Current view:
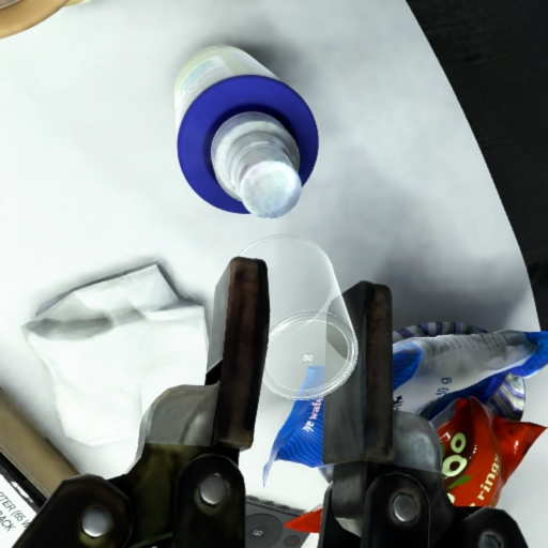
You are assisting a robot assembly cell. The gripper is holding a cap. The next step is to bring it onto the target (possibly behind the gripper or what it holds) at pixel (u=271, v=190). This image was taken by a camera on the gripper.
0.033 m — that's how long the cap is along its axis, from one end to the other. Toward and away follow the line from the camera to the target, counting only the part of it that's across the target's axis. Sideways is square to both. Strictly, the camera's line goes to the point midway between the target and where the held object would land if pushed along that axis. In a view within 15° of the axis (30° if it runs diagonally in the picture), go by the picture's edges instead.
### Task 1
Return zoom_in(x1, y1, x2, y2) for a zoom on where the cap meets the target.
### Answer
zoom_in(110, 170, 380, 440)
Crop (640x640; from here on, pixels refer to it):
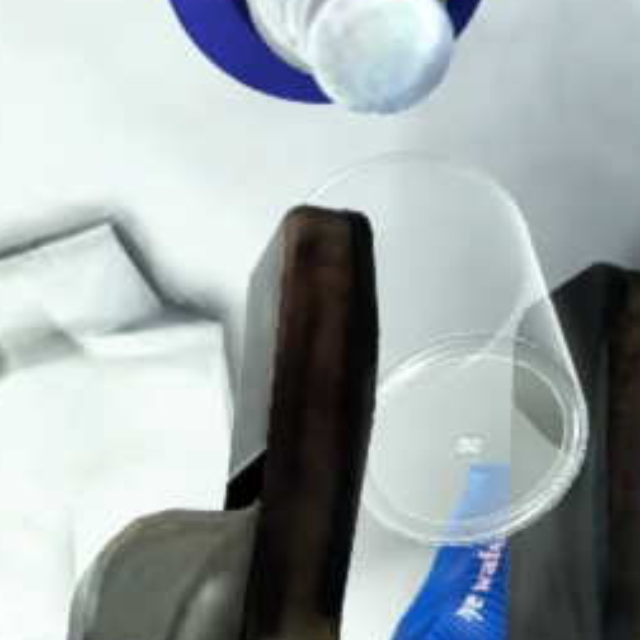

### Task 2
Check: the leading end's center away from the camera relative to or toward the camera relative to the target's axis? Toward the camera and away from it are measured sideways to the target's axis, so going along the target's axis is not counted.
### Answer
Away

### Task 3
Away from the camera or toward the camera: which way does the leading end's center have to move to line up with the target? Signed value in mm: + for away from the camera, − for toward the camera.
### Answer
-12.8

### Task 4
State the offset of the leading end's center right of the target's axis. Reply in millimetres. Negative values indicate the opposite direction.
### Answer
-8.1
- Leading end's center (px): (402, 273)
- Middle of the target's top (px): (382, 48)
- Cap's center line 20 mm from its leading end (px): (440, 369)
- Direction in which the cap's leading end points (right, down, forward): [-0.16, -0.42, 0.89]
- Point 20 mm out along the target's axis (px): (411, 103)

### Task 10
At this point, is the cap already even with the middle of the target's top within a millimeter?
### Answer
No
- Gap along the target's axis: 30.1 mm
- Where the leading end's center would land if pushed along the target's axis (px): (361, 167)
